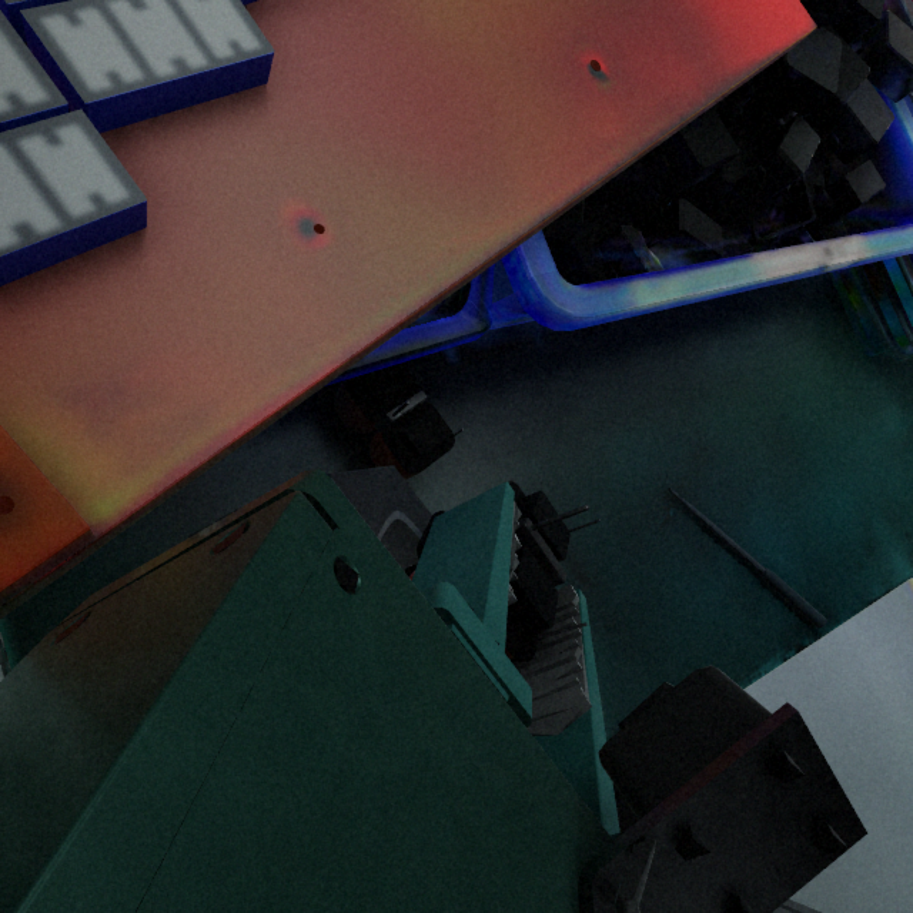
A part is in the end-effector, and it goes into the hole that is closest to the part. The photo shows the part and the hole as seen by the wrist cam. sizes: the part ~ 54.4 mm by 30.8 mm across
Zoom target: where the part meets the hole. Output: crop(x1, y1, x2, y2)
crop(280, 410, 690, 820)
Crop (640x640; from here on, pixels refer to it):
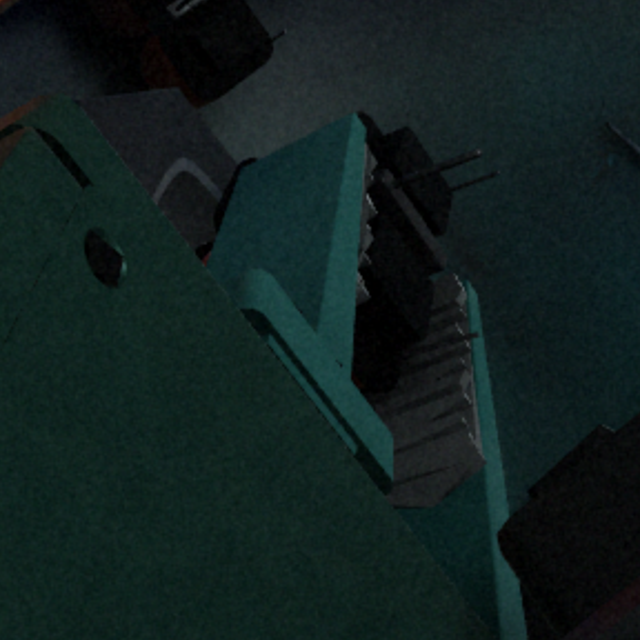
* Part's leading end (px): (248, 283)
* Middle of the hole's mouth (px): (187, 296)
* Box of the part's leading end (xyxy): [156, 151, 318, 441]
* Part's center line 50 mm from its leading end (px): (475, 203)
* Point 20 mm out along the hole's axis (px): (267, 266)
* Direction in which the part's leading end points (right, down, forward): [-0.79, 0.38, 0.48]
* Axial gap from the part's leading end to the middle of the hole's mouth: 12.7 mm
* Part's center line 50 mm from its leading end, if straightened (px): (475, 199)
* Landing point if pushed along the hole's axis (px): (198, 302)
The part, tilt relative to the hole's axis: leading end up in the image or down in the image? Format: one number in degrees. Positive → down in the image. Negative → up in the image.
-1
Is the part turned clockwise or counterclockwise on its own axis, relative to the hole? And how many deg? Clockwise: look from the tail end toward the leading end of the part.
Clockwise, 2°
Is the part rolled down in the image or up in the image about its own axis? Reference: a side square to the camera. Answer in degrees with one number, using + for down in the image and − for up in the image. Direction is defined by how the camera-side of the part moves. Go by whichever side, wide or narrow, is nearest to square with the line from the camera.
32
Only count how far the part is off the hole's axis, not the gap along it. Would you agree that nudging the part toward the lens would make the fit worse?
No
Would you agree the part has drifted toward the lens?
No
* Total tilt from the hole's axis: 1°
